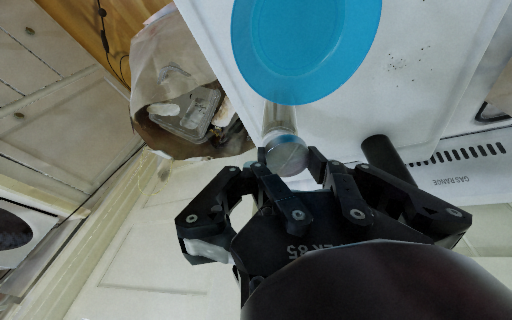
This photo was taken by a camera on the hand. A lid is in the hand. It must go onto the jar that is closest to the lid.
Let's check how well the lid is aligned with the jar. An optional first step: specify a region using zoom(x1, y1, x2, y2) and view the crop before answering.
zoom(230, 80, 330, 180)
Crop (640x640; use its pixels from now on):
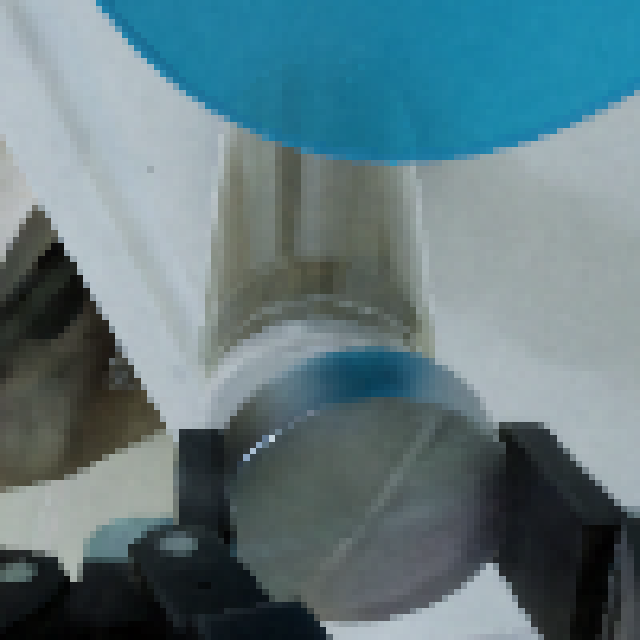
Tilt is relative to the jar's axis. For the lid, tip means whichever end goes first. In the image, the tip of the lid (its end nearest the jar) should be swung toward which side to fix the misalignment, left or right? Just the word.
right
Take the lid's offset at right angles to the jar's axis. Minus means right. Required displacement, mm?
6 mm
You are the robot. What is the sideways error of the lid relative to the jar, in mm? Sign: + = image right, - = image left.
+6 mm
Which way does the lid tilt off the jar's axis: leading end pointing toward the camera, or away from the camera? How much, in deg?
9 deg away
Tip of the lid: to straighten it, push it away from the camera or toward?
Toward
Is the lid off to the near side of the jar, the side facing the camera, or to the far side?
near
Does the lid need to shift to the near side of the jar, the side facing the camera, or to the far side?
far
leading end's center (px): [352, 466]
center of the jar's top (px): [316, 427]
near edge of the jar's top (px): [312, 339]
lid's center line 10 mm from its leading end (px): [362, 505]
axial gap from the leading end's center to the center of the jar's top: 12 mm
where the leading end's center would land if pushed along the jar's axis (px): [350, 414]
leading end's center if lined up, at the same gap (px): [316, 479]
